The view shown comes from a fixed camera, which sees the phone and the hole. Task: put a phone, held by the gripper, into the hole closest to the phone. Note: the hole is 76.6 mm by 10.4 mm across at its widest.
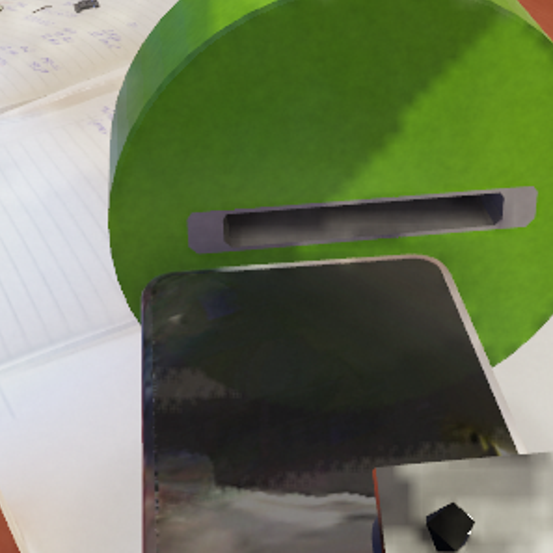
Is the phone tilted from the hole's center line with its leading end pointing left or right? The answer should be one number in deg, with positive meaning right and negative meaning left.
1
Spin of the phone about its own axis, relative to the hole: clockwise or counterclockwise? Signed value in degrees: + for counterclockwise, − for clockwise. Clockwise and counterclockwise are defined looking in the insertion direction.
-1
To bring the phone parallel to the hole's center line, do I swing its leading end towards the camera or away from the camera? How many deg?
Towards, 1°
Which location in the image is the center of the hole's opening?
(365, 219)
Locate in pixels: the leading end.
(294, 275)
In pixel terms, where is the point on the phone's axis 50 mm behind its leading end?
(322, 407)
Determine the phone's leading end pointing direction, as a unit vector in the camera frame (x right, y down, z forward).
[-0.14, -0.43, 0.89]
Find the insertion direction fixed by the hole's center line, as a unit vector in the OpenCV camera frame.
[-0.16, -0.44, 0.89]
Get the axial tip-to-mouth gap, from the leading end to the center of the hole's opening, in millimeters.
20.2 mm
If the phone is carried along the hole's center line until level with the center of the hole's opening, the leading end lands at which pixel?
(284, 232)
